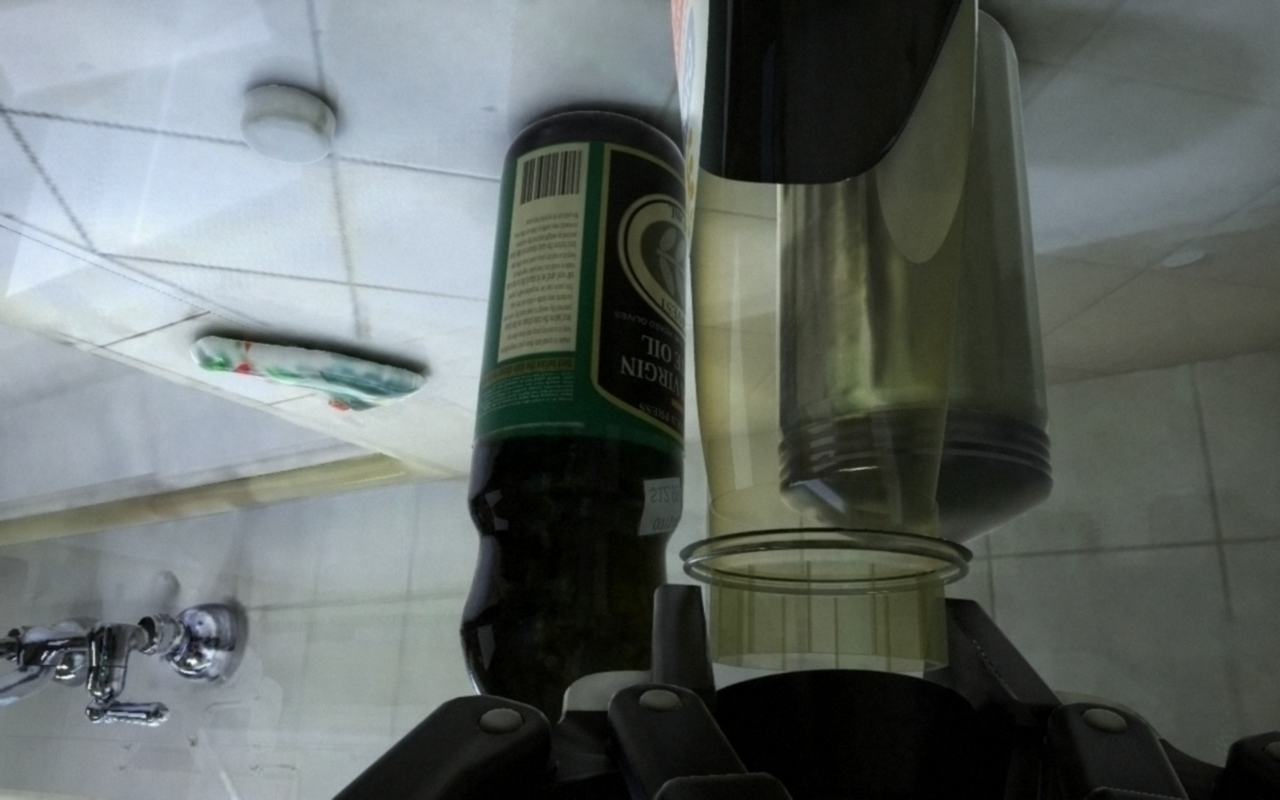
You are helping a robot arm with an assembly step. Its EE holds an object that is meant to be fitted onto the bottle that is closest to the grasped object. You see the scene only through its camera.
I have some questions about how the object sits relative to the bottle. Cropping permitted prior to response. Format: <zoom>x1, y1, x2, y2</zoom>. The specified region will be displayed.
<zoom>650, 350, 1100, 800</zoom>
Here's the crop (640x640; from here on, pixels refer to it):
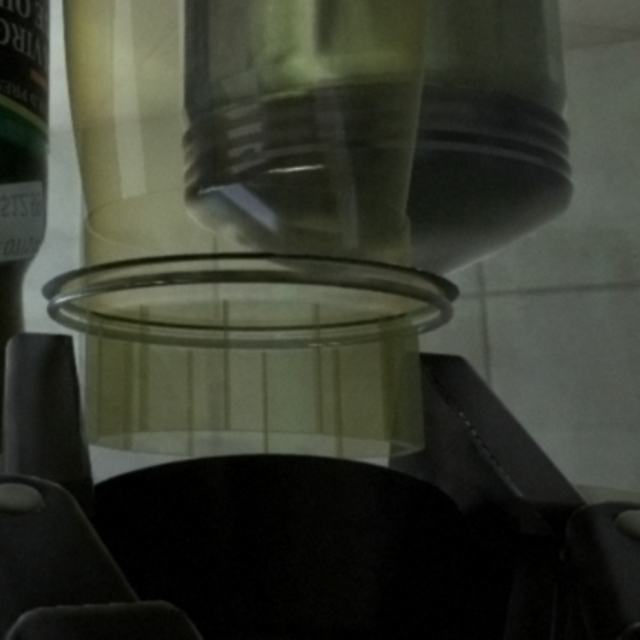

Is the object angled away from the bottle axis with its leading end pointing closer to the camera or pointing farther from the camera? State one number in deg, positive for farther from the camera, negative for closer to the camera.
17

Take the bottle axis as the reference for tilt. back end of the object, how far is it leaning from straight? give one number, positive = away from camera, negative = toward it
-17°

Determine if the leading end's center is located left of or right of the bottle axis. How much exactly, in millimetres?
Right, 0.3 mm

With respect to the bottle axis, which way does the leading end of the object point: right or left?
Left

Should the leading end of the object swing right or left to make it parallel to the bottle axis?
Right

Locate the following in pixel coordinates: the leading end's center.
(253, 526)

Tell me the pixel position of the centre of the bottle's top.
(248, 446)

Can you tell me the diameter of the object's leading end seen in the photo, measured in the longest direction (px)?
406 px

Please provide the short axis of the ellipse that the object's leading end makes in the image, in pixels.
135 px

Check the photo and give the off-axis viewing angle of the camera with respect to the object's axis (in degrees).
71 degrees

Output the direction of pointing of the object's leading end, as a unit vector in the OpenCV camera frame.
[0.03, -0.81, 0.59]

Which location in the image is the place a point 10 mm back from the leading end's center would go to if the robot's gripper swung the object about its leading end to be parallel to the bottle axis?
(255, 631)

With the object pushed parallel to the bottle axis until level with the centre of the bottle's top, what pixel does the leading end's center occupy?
(251, 446)

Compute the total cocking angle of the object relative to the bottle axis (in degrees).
17 degrees
